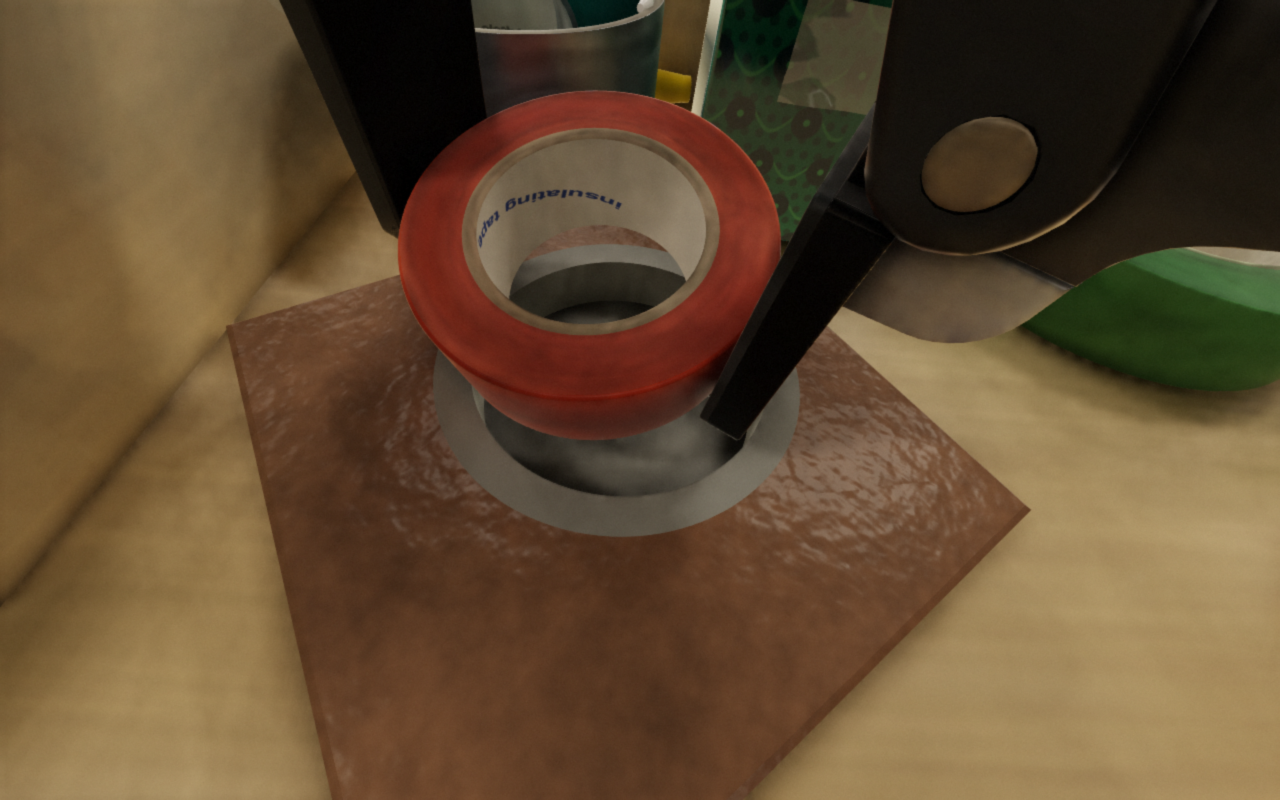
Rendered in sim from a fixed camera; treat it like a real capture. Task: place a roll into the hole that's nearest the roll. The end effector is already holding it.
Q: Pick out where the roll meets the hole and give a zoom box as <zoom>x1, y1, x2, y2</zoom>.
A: <zoom>280, 140, 920, 780</zoom>
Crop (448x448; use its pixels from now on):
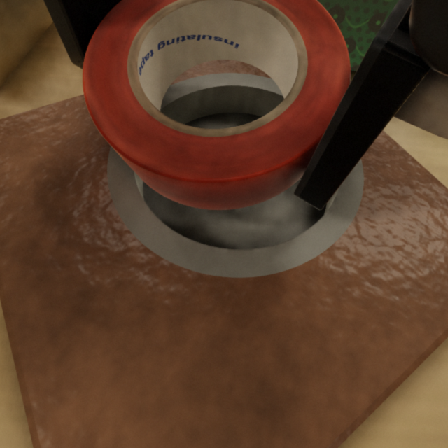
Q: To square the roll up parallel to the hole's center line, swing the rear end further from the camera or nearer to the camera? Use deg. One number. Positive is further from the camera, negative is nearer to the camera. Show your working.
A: If it were straight, the roll would be seen about 47° from end-on
It's seen about 33° from end-on
Its rear end leans 47 - 33 = 14° nearer to the camera, so its lower end points further from the camera
=> 14
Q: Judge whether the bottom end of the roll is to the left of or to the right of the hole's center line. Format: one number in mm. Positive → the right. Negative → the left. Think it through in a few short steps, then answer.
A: Lower end at (223, 110), hole at (240, 152)
Gap along the axis ≈ 8.0 mm
Pushed straight in, it lands at (223, 132)
Its miss has a component of 18.4 px to the left
Scale that way ≈ 3.66 px/mm
Offset = 18.4 / 3.66 = 5.0 mm
=> -5.0
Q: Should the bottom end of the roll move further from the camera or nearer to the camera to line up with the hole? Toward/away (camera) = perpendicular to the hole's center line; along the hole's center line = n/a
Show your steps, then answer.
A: Lower end at (223, 110), hole at (240, 152)
Gap along the axis ≈ 8.0 mm
Pushed straight in, it lands at (223, 132)
Its miss has a component of 19.6 px further from the camera
Scale that way ≈ 2.78 px/mm
Offset = 19.6 / 2.78 = 7.1 mm
=> Nearer
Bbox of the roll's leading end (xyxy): [119, 31, 326, 210]
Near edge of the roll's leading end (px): (218, 211)
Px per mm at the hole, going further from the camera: 2.9
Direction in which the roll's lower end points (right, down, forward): [-0.02, 0.34, 0.94]
